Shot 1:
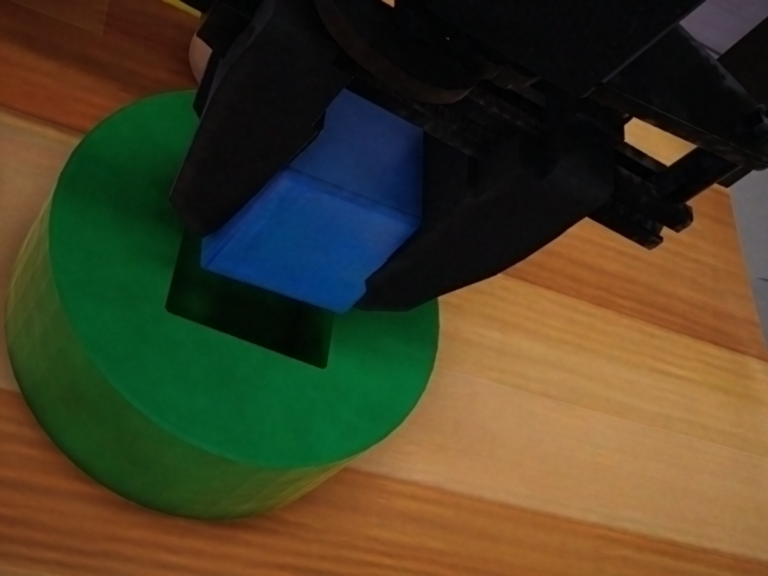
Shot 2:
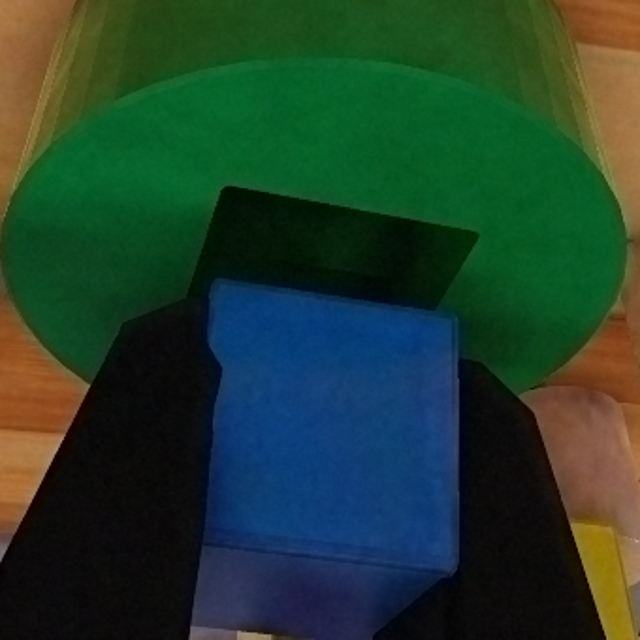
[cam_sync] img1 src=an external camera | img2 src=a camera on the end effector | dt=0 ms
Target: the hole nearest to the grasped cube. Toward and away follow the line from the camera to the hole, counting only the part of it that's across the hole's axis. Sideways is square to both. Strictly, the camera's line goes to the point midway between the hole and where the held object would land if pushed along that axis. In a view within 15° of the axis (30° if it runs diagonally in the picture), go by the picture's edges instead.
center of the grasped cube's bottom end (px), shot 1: (273,225)
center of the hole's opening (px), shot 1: (262,264)
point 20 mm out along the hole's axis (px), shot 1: (311,209)
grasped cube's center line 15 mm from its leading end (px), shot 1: (316,178)
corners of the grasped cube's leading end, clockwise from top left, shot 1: (205,135), (338,187), (343,317), (198,270)
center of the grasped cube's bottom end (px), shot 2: (317,355)
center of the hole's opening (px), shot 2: (317,292)
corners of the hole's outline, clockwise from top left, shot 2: (223,184), (482,232), (392,379), (169,346)
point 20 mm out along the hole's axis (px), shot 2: (315,439)
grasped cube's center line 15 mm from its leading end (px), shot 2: (305,473)
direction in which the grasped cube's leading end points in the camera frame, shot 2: [0.06, -0.74, 0.67]
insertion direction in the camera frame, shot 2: [-0.02, -0.69, 0.73]
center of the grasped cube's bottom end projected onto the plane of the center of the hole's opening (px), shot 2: (317,315)
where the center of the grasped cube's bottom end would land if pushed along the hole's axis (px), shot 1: (259,241)
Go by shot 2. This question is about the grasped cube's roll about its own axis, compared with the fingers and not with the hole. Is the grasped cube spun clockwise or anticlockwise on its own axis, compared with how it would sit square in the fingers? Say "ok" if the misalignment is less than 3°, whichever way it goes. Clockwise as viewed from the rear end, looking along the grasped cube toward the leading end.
anticlockwise
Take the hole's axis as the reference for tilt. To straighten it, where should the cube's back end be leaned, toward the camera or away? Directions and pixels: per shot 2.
It should be leaned toward the camera.
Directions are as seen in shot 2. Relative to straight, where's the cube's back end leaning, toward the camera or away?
It's leaning away from the camera.
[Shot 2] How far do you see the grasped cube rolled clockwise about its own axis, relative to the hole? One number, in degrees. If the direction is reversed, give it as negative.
-7
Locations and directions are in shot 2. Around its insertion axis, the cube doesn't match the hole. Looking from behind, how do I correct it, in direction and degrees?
Clockwise by 7°
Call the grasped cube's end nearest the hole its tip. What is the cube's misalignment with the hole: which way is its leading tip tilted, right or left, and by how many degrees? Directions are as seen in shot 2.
Right, 5 degrees
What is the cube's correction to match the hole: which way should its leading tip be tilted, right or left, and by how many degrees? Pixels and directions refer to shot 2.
Left, 5 degrees
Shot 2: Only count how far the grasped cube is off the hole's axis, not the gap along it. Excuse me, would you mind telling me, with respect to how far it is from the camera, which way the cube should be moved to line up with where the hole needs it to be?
Nearer the camera
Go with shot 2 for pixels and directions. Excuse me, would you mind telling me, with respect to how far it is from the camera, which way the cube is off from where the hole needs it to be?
Too far from the camera
